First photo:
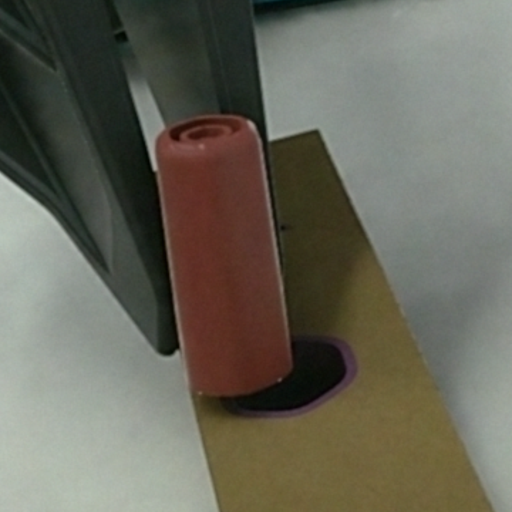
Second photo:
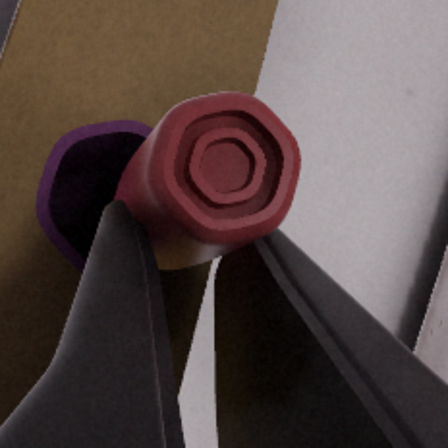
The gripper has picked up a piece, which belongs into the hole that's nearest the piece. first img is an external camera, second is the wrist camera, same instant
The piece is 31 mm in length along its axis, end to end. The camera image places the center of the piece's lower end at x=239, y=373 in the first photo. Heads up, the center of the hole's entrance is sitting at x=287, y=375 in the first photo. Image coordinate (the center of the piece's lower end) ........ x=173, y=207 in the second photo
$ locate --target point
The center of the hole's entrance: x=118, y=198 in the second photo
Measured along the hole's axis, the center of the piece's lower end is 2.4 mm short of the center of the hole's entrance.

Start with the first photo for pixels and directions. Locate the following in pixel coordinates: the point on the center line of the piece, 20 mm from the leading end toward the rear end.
x=217, y=216
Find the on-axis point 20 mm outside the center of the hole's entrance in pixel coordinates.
x=253, y=233
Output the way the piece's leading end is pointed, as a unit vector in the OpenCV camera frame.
[0.05, 0.95, 0.31]
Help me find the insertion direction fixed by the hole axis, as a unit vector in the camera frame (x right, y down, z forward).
[0.10, 0.89, 0.45]
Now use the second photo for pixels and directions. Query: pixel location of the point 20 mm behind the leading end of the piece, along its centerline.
x=206, y=182
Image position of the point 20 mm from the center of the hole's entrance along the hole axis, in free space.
x=169, y=150
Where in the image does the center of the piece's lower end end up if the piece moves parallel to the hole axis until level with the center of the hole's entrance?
x=167, y=212
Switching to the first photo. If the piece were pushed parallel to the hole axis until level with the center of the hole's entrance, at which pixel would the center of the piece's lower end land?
x=243, y=389
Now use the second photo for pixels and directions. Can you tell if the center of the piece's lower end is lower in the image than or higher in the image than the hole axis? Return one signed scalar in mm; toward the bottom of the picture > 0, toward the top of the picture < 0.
1
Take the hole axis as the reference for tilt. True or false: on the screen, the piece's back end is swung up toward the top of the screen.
False
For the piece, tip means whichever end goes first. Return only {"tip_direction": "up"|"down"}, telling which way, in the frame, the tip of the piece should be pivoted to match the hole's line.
{"tip_direction": "down"}
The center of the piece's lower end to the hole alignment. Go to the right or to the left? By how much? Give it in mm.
5 mm left
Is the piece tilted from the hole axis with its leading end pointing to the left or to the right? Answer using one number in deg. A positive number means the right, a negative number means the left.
7
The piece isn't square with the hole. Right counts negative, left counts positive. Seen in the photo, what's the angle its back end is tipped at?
7°
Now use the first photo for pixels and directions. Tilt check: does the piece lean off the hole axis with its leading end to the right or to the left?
Left
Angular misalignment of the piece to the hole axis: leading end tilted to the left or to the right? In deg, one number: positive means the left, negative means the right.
5
